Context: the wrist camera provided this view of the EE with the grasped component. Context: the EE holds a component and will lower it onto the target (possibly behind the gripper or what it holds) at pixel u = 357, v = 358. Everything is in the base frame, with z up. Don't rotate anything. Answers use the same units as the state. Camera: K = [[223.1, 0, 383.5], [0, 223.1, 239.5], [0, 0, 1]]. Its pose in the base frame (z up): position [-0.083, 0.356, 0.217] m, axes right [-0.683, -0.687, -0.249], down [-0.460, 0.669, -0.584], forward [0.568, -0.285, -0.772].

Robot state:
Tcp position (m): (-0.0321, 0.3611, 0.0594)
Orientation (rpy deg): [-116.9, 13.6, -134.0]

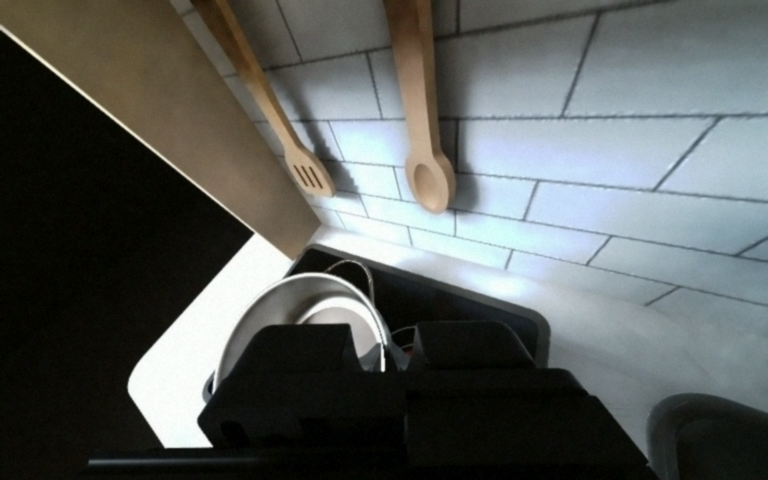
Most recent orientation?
[-116.9, 13.6, -134.0]

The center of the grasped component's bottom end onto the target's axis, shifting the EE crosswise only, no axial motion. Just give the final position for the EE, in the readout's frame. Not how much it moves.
(-0.0413, 0.3482, 0.0594)

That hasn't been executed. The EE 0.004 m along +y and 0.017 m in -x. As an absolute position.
(-0.0491, 0.3651, 0.0594)
